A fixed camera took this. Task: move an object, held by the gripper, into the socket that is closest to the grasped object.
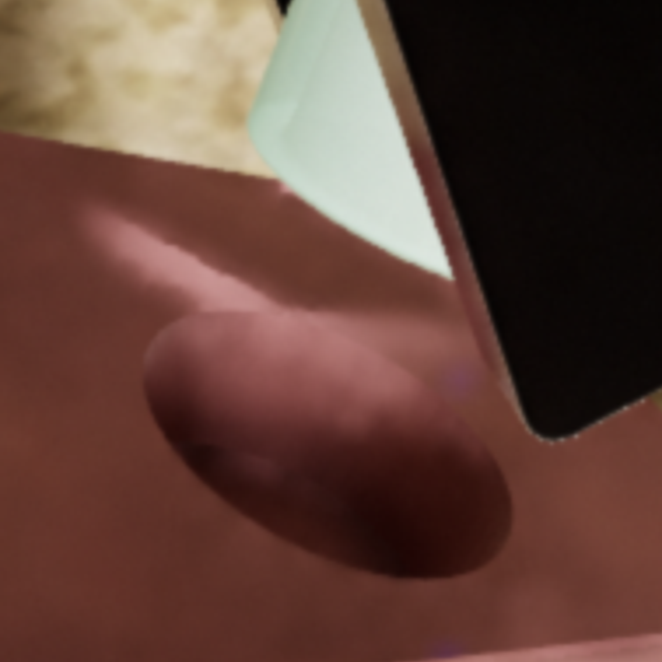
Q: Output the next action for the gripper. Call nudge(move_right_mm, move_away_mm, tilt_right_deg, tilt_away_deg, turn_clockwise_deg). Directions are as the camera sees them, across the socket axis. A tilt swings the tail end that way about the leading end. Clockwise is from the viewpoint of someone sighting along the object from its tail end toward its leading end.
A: nudge(1.5, 0.9, 4, -3, 0)
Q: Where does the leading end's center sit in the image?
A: (436, 202)
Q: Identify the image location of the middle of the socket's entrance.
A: (334, 433)
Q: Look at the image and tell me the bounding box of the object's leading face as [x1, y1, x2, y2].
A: [242, 106, 620, 312]
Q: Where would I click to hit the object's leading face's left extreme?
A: (251, 114)
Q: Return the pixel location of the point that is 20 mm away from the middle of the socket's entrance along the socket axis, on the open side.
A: (478, 178)
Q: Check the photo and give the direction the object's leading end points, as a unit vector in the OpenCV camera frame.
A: [-0.40, 0.85, 0.34]
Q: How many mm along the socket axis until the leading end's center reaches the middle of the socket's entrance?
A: 18 mm
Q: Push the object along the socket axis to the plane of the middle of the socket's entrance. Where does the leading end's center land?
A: (310, 428)
